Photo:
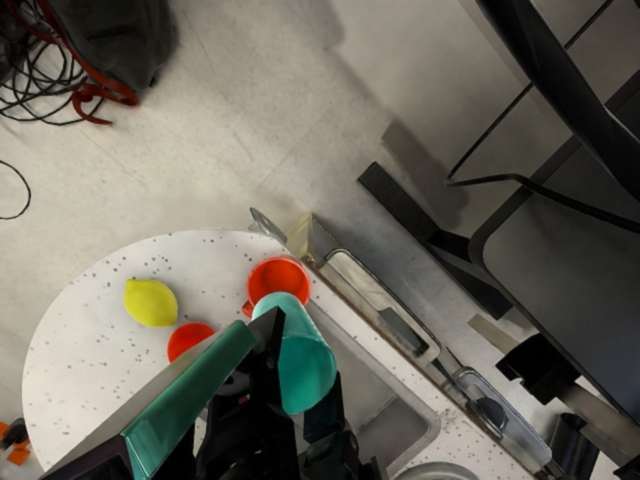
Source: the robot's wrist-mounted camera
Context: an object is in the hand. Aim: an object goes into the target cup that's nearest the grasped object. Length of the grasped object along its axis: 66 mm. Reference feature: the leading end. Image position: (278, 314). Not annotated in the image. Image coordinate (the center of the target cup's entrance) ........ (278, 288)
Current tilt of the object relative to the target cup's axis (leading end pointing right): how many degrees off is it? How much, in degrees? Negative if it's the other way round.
-12.7
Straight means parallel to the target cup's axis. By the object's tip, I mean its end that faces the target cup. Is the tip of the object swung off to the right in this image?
No.
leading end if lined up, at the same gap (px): (270, 315)
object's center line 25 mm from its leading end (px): (282, 333)
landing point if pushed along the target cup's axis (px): (284, 288)
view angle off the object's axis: 29.2°
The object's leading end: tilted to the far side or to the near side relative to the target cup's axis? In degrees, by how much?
0.8° to the near side
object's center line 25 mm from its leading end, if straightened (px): (274, 331)
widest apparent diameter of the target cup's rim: 60 px
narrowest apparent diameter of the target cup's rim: 57 px
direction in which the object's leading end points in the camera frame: [-0.24, -0.25, 0.94]
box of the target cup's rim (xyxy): [248, 259, 308, 317]
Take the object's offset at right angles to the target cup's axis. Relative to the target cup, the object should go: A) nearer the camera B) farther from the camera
B
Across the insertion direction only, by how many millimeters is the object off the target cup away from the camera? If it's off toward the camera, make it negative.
-1.6 mm
